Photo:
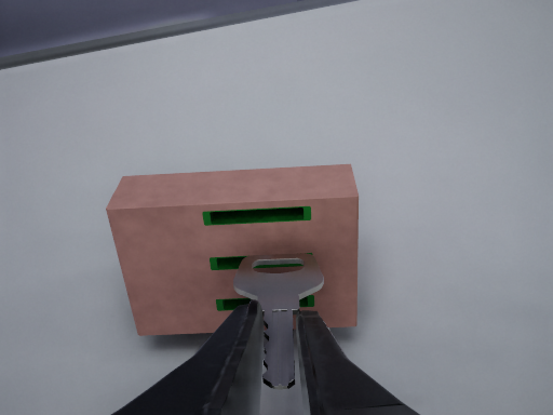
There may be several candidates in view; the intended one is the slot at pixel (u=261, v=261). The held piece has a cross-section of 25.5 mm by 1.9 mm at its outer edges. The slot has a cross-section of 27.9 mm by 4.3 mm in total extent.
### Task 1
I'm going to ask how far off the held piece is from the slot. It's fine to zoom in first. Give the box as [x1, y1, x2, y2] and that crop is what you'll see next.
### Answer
[110, 155, 370, 415]
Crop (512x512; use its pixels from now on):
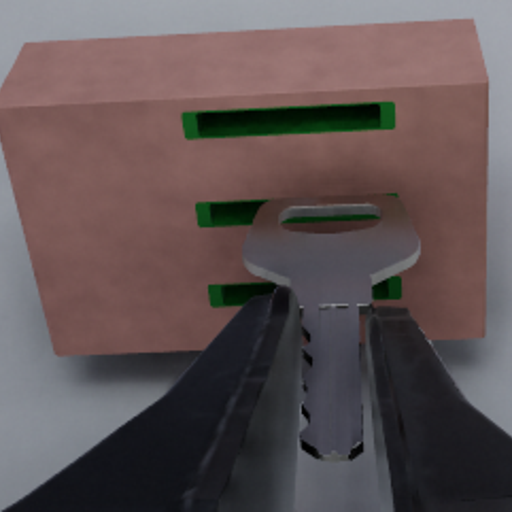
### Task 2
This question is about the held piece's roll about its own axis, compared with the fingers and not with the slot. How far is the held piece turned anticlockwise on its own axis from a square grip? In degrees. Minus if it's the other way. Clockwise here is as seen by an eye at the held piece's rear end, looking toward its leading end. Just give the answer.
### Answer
0
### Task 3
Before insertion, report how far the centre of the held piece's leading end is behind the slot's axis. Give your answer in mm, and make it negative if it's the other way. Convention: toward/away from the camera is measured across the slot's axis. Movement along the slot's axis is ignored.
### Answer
-5.8
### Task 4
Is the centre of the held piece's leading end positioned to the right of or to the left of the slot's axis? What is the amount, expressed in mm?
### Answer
Right, 5.2 mm
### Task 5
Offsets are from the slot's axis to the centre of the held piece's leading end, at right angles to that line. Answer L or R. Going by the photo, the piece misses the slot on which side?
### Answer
R
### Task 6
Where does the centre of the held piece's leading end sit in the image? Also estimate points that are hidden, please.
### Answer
[330, 200]
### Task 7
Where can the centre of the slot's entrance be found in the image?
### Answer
[297, 210]
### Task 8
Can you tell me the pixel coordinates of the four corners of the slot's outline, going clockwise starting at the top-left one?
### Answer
[208, 203], [384, 195], [385, 217], [211, 225]
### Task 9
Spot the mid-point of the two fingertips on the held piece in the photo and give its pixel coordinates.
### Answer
[328, 294]
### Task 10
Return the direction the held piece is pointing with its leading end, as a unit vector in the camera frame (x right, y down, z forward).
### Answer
[0.00, -0.50, 0.86]
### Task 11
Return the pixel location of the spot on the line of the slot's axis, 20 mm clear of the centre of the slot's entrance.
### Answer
[293, 293]
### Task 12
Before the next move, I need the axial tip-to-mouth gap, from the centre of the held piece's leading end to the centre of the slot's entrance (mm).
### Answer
5.0 mm
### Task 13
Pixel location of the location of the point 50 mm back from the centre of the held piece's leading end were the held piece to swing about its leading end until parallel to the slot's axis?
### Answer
[329, 458]
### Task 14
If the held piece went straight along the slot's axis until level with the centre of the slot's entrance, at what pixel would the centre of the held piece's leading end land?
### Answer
[330, 181]
